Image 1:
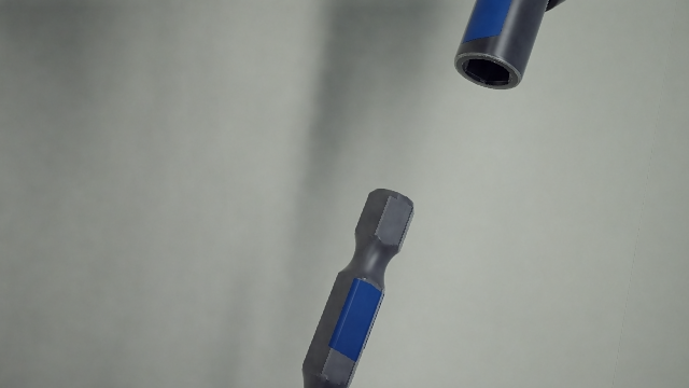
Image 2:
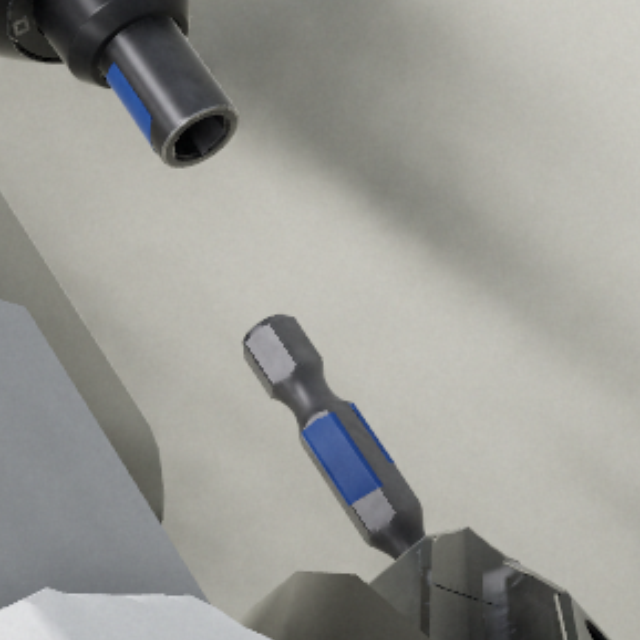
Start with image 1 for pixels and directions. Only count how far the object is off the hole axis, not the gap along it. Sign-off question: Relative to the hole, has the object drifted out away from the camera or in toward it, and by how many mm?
In toward the camera, 2.0 mm
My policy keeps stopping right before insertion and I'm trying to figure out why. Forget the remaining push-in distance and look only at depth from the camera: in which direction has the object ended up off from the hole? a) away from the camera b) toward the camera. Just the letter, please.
b
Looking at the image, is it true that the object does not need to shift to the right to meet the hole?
No
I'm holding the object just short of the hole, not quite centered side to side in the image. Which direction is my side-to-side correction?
Rightward.
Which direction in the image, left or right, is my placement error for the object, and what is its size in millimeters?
Left, 6.3 mm
